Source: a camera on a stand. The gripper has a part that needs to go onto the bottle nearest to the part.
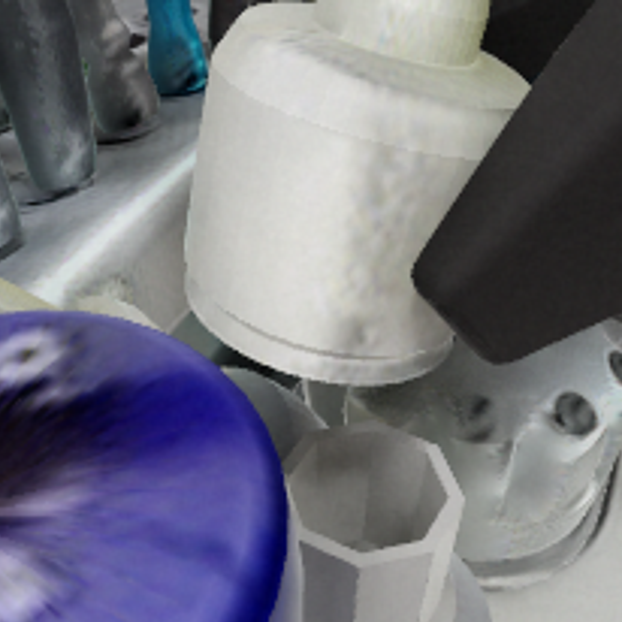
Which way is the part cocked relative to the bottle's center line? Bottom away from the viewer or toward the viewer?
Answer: toward

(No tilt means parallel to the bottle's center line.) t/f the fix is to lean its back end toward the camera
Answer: true

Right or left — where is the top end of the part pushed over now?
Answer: It is pushed over to the right.

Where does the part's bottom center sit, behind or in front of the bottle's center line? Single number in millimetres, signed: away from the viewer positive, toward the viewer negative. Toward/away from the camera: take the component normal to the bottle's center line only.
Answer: 3.8

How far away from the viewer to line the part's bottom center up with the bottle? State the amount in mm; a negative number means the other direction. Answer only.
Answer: -3.8

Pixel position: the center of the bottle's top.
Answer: (368,488)

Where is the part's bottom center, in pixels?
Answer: (324,295)

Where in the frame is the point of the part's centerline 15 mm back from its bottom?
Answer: (373,129)

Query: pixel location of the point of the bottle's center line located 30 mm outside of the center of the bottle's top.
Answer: (394,211)

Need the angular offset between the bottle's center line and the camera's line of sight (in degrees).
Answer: 40°

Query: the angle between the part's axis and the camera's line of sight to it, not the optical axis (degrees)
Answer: 58°

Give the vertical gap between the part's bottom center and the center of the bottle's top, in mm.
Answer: 19.3 mm

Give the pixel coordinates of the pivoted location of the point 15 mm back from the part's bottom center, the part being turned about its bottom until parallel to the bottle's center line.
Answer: (327,129)

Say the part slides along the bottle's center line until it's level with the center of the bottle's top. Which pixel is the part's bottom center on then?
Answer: (320,454)

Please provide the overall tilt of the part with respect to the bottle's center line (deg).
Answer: 12°
